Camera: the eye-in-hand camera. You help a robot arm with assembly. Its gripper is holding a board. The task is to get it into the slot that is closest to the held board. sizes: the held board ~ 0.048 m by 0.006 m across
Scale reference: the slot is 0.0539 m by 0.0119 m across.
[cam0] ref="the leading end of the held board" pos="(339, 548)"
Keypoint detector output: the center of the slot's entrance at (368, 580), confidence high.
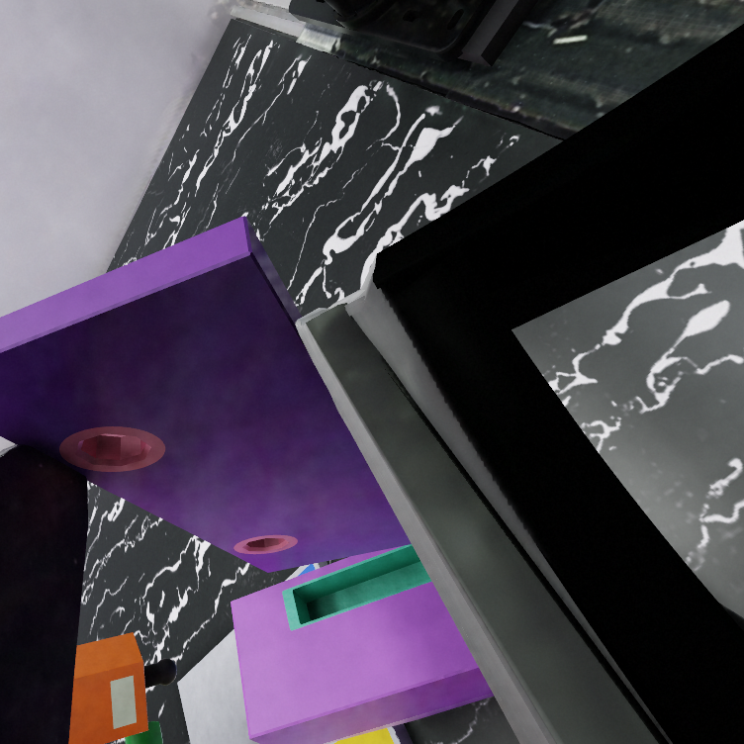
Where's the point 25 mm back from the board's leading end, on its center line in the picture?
(315, 527)
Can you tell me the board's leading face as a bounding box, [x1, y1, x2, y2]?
[264, 521, 422, 573]
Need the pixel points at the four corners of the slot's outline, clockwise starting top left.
(292, 589), (438, 535), (454, 570), (300, 624)
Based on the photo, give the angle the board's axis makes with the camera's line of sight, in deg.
18
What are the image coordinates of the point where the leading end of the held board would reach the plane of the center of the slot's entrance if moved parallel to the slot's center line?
(366, 581)
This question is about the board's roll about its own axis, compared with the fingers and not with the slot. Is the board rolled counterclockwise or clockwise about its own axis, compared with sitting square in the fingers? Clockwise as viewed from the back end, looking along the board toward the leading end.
clockwise
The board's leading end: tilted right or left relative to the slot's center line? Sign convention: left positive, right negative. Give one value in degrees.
+2
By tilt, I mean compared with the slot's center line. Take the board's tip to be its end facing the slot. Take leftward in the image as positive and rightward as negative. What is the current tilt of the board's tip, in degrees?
2°
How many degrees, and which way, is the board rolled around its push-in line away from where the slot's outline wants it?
8° clockwise.
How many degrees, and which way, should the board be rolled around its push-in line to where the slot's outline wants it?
8° counterclockwise.
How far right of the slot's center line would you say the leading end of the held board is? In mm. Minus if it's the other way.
-0.9
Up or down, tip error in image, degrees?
Up 11°
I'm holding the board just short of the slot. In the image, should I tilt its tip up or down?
Down
